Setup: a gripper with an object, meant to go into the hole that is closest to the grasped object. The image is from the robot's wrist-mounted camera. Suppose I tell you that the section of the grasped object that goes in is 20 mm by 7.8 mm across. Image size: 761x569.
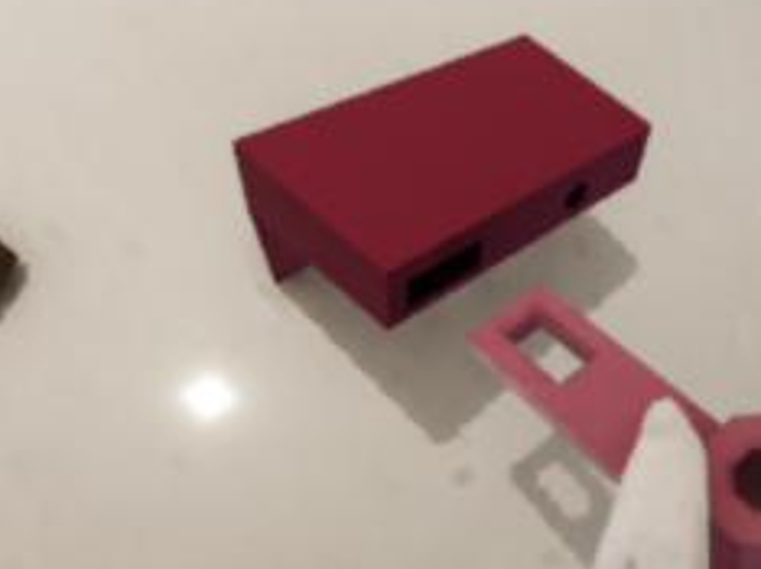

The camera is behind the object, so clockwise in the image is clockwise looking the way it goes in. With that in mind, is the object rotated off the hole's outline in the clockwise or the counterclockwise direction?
It's rotated off in the counterclockwise direction.
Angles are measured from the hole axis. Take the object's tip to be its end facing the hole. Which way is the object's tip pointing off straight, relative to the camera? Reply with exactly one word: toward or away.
away
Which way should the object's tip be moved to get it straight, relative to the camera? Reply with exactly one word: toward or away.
toward
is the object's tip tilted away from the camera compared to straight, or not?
yes
